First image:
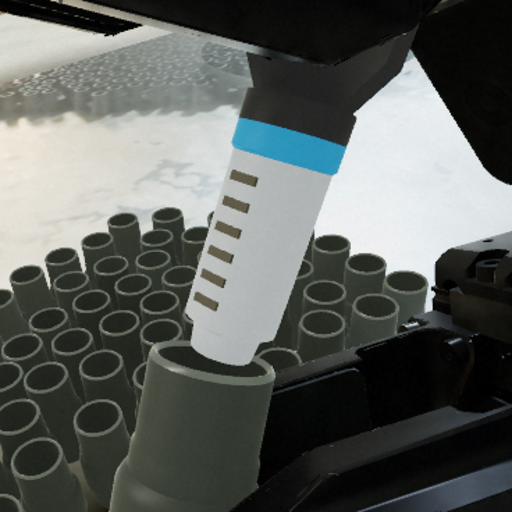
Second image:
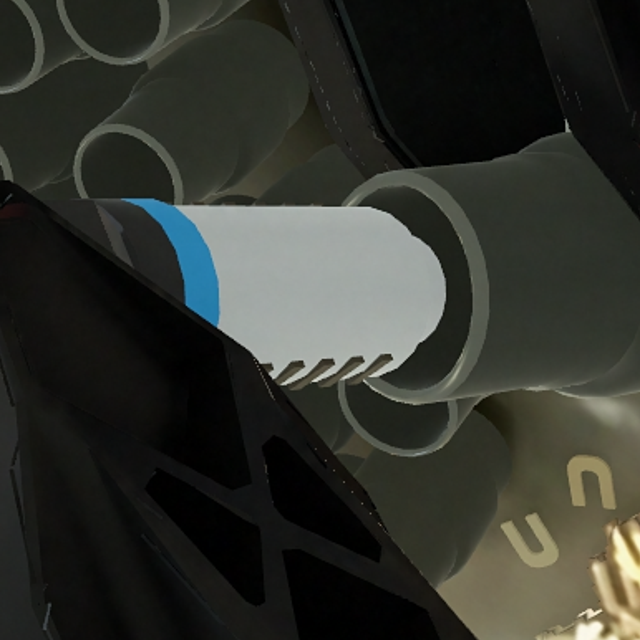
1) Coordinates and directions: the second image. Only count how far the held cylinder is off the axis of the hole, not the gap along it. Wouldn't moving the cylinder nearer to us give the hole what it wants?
No
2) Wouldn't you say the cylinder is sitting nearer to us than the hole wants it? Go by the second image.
Yes
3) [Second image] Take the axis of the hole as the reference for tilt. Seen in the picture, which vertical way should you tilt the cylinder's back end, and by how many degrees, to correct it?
Down, 3°
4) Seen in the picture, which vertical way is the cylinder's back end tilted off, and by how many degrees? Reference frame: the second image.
Up, 3°
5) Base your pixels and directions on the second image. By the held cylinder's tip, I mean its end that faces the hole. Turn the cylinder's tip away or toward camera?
toward
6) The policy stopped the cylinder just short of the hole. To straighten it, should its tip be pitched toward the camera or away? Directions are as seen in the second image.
Its tip should be pitched toward the camera.
